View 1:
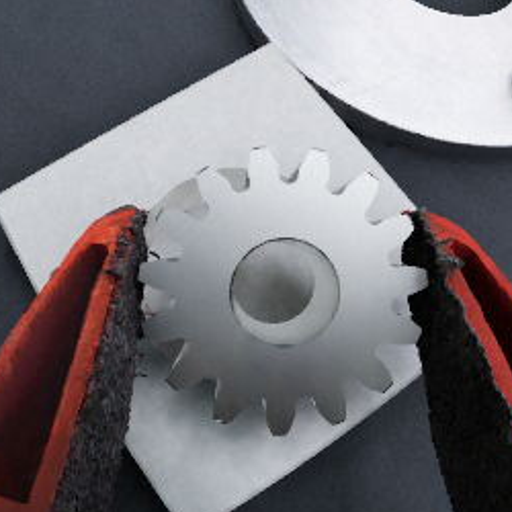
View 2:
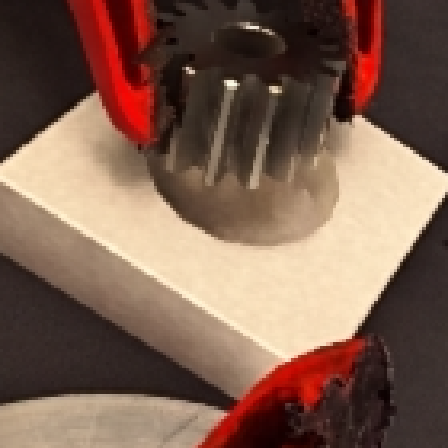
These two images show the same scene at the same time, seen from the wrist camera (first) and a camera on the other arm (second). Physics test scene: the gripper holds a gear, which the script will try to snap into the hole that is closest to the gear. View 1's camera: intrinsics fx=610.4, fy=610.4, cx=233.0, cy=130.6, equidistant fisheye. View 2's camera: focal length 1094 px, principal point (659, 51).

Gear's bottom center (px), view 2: (227, 136)
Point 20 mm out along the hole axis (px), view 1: (243, 235)
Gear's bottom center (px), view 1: (273, 282)
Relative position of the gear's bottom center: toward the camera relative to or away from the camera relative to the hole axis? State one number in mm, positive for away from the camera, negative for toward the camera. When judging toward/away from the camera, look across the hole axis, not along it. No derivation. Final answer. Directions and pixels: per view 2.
-0.6
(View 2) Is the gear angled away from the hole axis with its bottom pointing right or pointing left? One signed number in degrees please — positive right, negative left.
13
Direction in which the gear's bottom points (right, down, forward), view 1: [0.00, 0.19, 0.98]
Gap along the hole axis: 7.4 mm
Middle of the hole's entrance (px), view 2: (247, 168)
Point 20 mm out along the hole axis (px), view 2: (277, 114)
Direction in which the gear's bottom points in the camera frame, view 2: [-0.33, 0.87, 0.36]
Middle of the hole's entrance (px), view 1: (241, 270)
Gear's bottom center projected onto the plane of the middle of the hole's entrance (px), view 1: (270, 292)
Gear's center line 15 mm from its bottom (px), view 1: (279, 288)
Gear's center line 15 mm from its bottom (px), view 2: (240, 80)
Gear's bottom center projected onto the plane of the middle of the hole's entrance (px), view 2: (217, 156)
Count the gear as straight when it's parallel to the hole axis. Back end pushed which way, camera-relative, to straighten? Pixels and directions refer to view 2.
Toward the camera.
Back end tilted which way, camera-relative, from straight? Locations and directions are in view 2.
Away from the camera.
